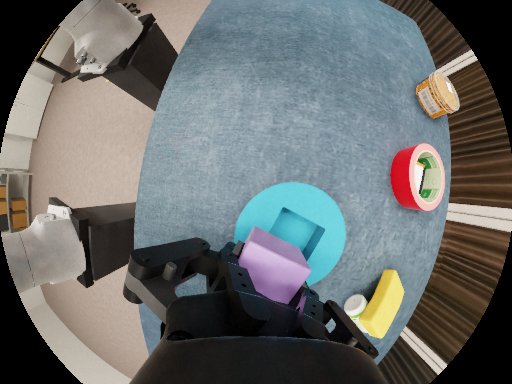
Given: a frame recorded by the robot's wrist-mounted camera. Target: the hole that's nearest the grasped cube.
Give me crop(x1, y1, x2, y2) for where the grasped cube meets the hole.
crop(140, 130, 360, 350)
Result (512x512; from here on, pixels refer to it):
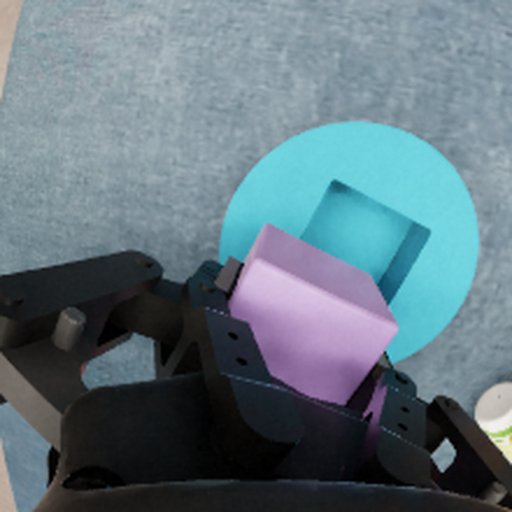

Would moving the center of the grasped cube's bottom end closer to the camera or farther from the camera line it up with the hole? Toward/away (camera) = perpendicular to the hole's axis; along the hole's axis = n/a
closer

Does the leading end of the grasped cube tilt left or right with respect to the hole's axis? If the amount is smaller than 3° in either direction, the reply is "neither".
neither

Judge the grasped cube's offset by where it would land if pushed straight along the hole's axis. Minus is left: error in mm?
-31.8 mm

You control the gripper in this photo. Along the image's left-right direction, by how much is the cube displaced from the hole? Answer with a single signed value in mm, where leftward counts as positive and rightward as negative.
+31.8 mm

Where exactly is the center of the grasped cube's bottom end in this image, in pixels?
(289, 300)

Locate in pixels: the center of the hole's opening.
(354, 258)

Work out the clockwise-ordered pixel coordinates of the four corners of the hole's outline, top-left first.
(333, 177), (433, 230), (372, 330), (273, 284)

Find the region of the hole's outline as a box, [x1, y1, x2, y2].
[273, 177, 433, 330]

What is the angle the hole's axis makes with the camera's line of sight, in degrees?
19

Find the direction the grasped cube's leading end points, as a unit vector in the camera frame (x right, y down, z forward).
[0.05, -0.02, 1.00]

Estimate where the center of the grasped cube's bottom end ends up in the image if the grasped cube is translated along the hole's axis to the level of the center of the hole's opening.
(290, 283)
